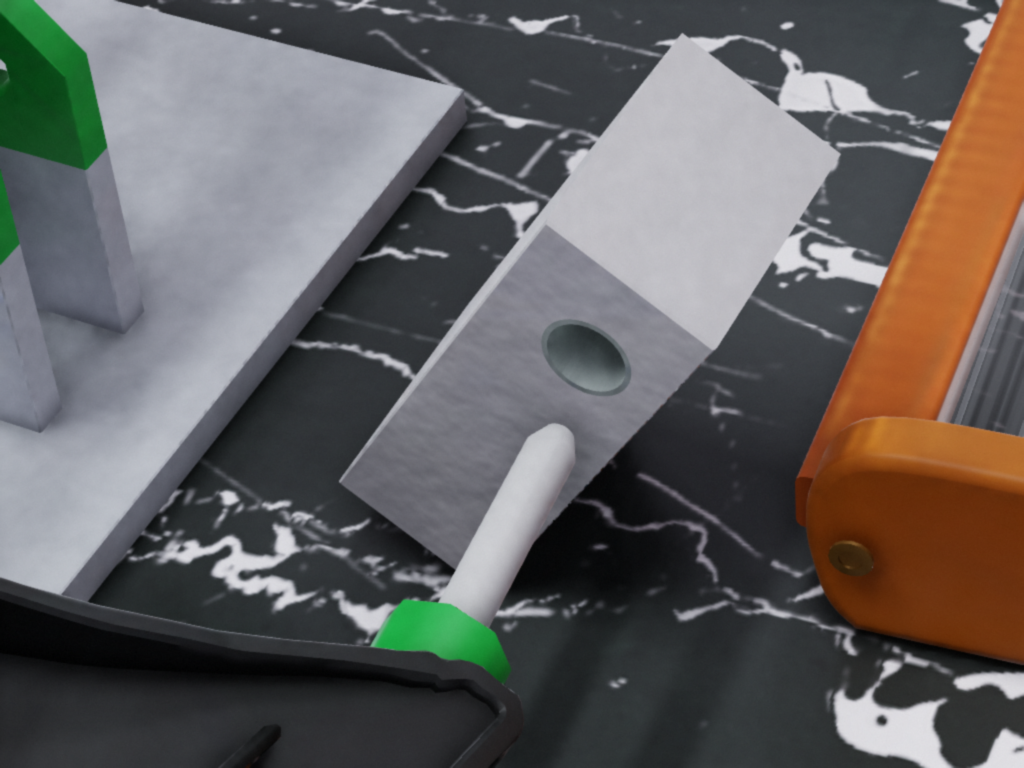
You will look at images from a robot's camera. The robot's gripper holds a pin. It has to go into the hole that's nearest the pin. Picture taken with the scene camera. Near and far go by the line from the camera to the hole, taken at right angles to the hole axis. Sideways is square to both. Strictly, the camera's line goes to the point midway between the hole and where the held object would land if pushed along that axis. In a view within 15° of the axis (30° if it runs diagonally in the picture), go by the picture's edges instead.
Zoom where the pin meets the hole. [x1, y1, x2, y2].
[410, 240, 760, 590]
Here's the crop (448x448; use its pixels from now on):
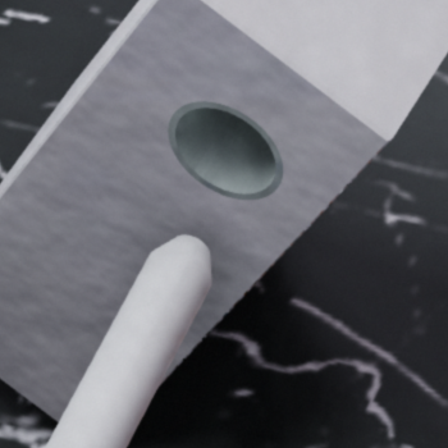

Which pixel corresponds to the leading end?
(192, 247)

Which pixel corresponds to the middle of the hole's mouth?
(225, 151)

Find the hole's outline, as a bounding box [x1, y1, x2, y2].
[175, 108, 275, 193]

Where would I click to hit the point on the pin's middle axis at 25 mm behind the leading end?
(110, 402)

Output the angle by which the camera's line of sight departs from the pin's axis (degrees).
52 degrees

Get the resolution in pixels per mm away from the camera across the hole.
5.5

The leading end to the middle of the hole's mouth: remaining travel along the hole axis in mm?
6.5 mm

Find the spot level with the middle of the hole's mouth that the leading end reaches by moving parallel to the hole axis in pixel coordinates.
(216, 211)

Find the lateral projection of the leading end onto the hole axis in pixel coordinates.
(200, 187)

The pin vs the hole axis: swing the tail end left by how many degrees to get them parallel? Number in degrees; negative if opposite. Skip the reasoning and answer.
5

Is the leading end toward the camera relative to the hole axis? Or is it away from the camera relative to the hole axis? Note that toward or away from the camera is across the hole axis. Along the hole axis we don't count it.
Away

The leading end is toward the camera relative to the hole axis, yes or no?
No

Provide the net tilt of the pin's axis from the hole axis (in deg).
5 degrees
